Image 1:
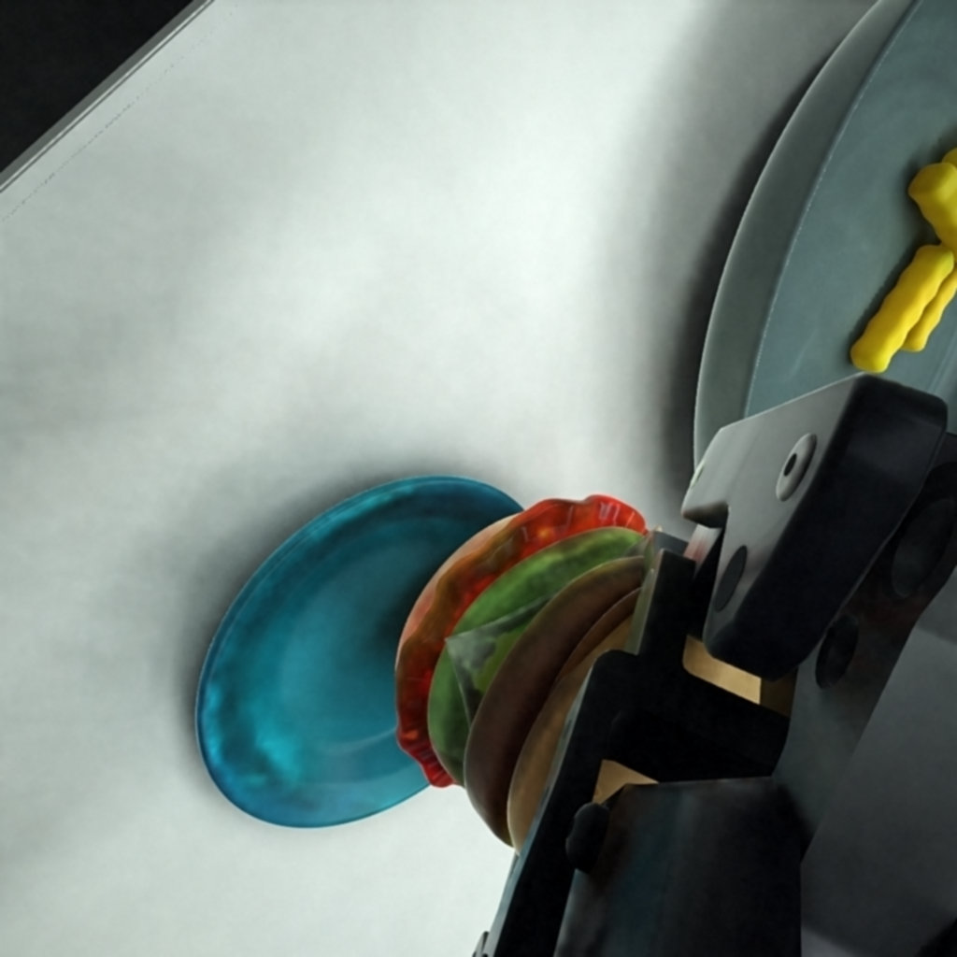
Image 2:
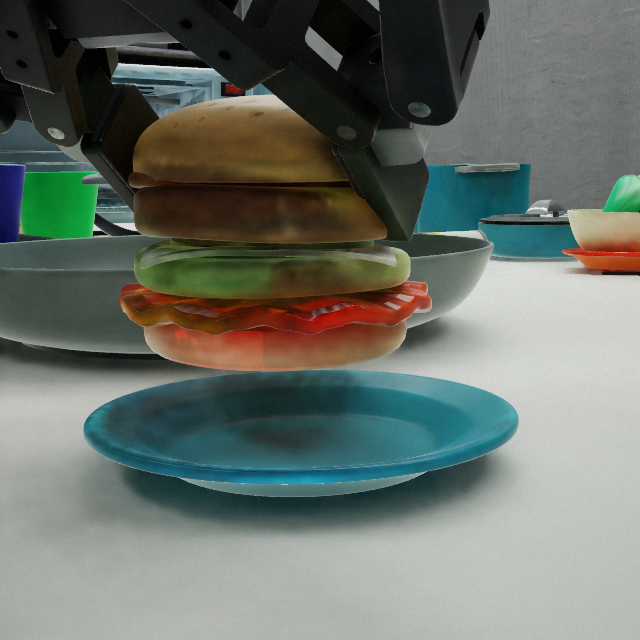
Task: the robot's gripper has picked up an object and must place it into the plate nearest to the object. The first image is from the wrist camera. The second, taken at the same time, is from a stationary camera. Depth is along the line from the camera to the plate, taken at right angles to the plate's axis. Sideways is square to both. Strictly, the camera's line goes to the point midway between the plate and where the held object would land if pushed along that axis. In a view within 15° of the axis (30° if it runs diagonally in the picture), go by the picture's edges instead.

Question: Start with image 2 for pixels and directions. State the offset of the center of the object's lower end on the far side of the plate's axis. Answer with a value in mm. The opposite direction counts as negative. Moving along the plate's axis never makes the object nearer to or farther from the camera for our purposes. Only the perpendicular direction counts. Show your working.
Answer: Image 2: leading end at [273, 350], plate at [301, 409]
Image 1: leading end at [501, 620], plate at [403, 662]
Let g be the gap along the axis, d the offset away from image 2's camera, and s the offset to the right in image 2
s ≈ -6.5 mm
In image 2 it looks 15.3 mm out along the axis: 0.97 g + 0.23 d = 15.3
In image 1 it looks 24.7 mm across the axis (right is positive): 0.92 d - 0.38 s = 24.7
Solving: g = 10.0 mm, d = 24.2 mm
Answer: 24.2
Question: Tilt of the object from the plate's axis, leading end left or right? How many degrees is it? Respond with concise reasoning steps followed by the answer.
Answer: Leading end at [273, 350]
50 mm back along its center line: [273, 153]
If it were straight, that would be at [268, 153]
The difference has a component of 5.0 px right
At about 4.0 px/mm, that's 5.0 / 4.0 = 1.2 mm
Its tail end leans asin(1.2 / 50) = 1° that way, so its leading end points left
Answer: left, 1°
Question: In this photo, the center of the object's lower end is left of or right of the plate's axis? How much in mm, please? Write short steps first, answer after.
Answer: Leading end at [273, 350], plate at [301, 409]
Gap along the axis ≈ 10.1 mm
Pushed straight in, it lands at [274, 388]
Its miss has a component of 26.3 px left
Scale that way ≈ 4.06 px/mm
Offset = 26.3 / 4.06 = 6.5 mm
Answer: left, 6.5 mm
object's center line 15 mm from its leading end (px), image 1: [539, 654]
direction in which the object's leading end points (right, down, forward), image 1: [-0.58, -0.38, 0.72]
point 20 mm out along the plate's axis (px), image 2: [299, 324]
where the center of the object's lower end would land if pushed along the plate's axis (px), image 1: [478, 601]
